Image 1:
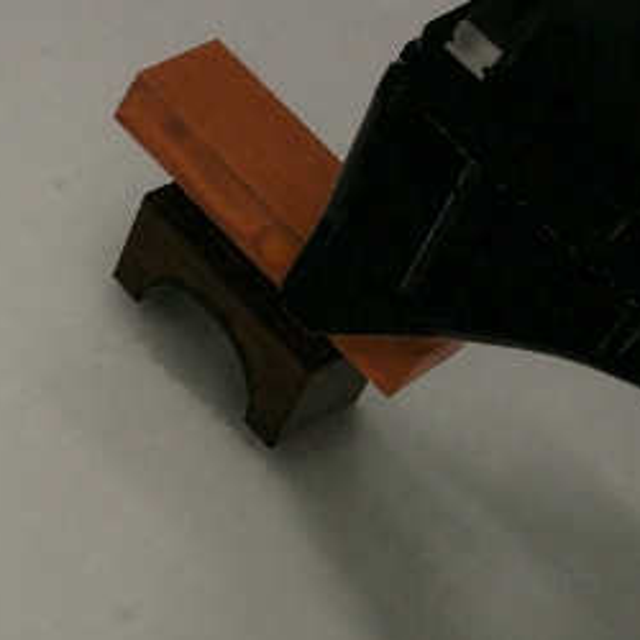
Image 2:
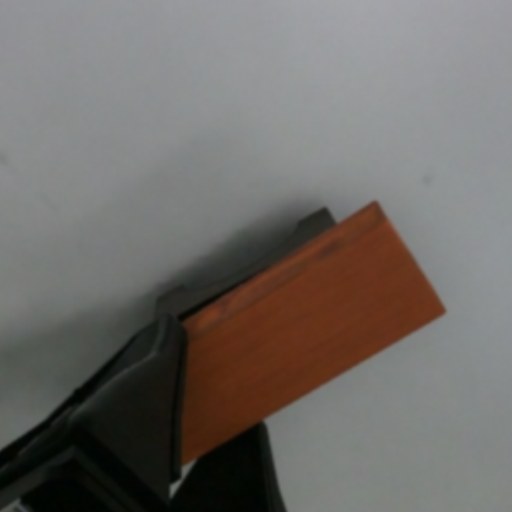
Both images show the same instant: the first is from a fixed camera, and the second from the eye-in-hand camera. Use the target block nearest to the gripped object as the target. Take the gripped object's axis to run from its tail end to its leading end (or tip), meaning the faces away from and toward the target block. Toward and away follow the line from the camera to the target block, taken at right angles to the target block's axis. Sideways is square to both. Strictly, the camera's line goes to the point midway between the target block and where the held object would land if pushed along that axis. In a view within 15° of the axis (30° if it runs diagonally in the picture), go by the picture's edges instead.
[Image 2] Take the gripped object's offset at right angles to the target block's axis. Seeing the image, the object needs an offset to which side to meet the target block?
The right
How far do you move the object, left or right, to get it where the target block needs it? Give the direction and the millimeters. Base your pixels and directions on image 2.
3 mm right
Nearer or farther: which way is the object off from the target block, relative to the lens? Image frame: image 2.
Nearer
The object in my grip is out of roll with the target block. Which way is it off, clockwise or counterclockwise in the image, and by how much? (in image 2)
Counterclockwise, by 6.1°.
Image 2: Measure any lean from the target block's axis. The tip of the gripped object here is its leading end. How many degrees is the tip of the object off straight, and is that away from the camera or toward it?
8.9°, toward the camera
